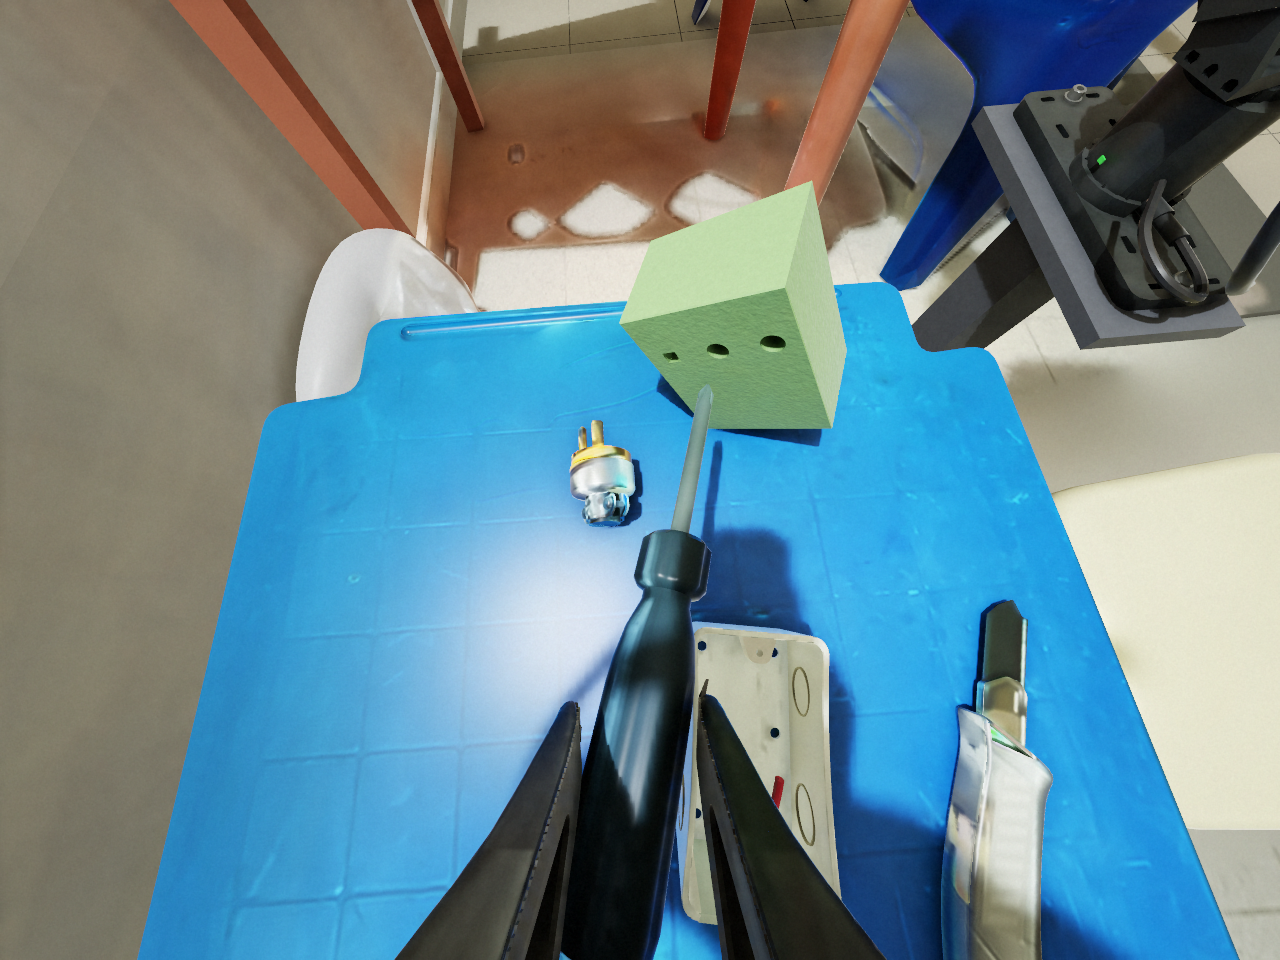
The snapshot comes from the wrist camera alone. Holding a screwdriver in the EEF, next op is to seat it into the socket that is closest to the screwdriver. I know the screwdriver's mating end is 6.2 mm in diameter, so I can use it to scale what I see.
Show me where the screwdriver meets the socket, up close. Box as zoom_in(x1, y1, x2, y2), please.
zoom_in(640, 310, 800, 470)
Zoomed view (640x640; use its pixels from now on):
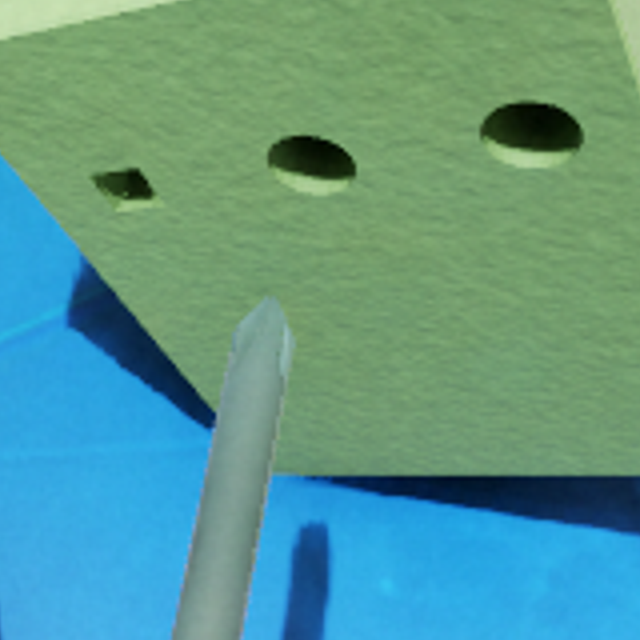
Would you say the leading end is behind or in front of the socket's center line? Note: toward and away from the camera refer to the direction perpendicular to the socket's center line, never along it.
in front
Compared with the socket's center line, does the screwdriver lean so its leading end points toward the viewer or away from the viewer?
away
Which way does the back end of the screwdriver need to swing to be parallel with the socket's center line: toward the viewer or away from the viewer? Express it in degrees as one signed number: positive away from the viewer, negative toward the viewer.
14
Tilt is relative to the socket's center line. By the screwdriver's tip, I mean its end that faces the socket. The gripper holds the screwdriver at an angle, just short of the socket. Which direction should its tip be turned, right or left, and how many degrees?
Right, 4 degrees
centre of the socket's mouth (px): (311, 165)
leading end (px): (271, 301)
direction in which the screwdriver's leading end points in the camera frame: [0.23, -0.84, 0.49]
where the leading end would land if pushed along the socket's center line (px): (323, 124)
